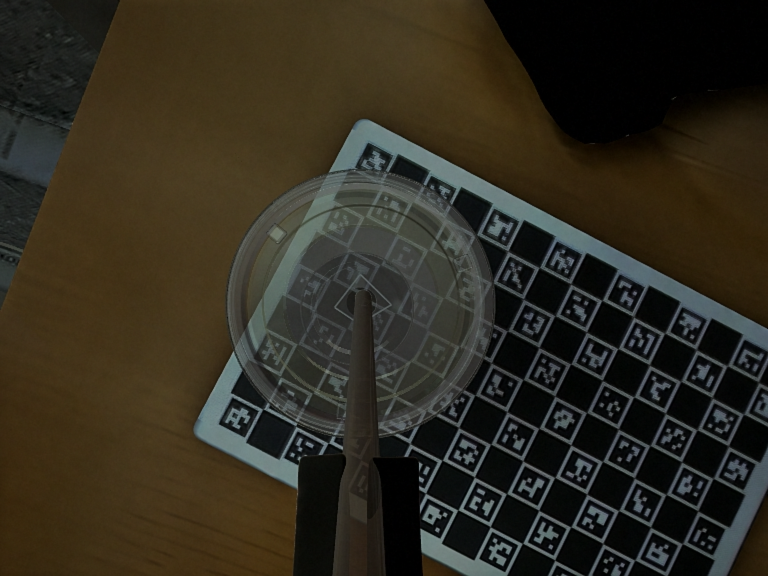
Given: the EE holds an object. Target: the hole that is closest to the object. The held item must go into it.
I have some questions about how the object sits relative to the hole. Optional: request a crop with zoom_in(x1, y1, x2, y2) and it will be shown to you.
zoom_in(310, 250, 410, 350)
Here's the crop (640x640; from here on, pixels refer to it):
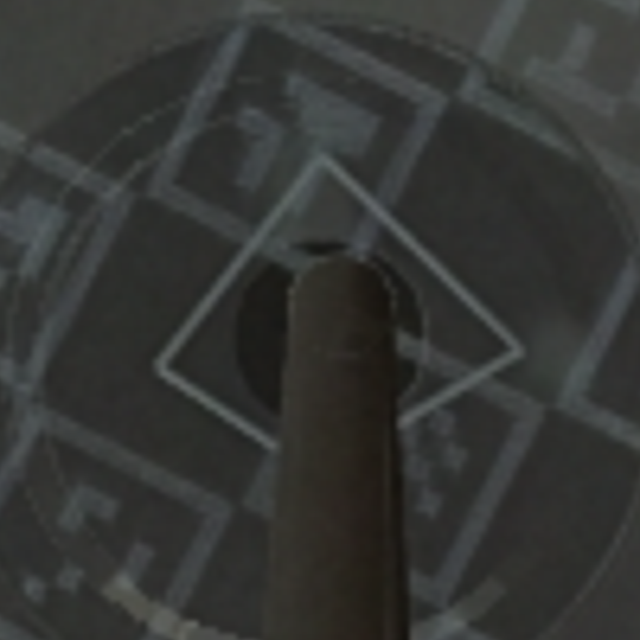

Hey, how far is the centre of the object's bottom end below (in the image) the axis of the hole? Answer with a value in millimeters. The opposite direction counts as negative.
-0.4

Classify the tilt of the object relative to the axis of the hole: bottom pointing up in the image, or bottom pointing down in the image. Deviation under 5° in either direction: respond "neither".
Up

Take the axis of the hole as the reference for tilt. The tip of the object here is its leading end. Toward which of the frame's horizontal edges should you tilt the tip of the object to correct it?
Toward the bottom edge

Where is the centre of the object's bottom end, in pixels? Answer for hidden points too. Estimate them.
(341, 305)

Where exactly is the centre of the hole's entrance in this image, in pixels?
(346, 316)

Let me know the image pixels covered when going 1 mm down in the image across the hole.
17.2

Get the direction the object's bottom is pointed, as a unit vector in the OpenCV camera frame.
[-0.03, -0.17, 0.99]

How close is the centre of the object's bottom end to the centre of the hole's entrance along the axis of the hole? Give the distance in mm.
Hard to tell from nearly end-on: about 0 to 25 mm. A side view would help.

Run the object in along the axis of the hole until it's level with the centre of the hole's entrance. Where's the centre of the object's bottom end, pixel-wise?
(342, 309)
